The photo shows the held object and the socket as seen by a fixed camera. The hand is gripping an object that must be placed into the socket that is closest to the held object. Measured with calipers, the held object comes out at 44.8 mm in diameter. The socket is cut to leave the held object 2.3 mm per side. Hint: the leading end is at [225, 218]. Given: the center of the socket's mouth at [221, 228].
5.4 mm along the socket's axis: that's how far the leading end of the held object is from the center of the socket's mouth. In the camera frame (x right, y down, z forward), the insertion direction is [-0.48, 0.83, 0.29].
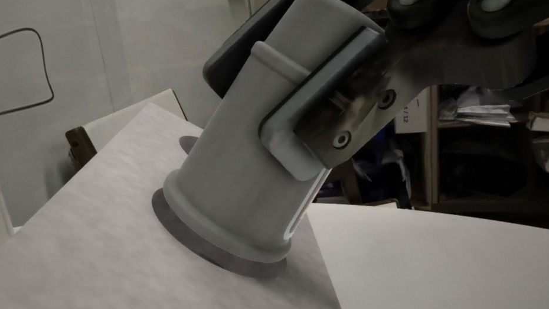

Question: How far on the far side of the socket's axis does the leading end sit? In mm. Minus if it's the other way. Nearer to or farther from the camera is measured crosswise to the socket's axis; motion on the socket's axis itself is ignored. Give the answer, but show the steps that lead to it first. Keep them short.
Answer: Leading end at [225, 218], socket at [221, 228]
Gap along the axis ≈ 5.4 mm
Pushed straight in, it lands at [217, 231]
Its miss has a component of 4.6 px nearer to the camera
Scale that way ≈ 1.24 px/mm
Offset = 4.6 / 1.24 = 3.7 mm
Answer: -3.7

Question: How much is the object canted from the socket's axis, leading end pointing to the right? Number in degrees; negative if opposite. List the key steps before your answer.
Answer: Leading end at [225, 218]
50 mm back along its center line: [308, 77]
If it were straight, that would be at [307, 76]
The difference has a component of 1.6 px to the right
At about 3.51 px/mm, that's 1.6 / 3.51 = 0.5 mm
Its rear end leans asin(0.5 / 50) = 1° that way, so its leading end points to the left
Answer: -1

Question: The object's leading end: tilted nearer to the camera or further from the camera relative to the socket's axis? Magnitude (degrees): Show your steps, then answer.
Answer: If it were straight, the object would be seen about 68° from end-on
It's seen about 67° from end-on
Its rear end leans 68 - 67 = 1° nearer to the camera, so its leading end points further from the camera
Answer: 1 deg further

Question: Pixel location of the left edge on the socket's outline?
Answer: [156, 190]

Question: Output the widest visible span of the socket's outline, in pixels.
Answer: 152

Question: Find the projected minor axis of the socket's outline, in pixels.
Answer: 61

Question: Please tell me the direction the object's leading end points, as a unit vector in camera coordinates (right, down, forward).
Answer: [-0.48, 0.82, 0.30]

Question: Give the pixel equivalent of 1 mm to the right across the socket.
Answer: 3.0
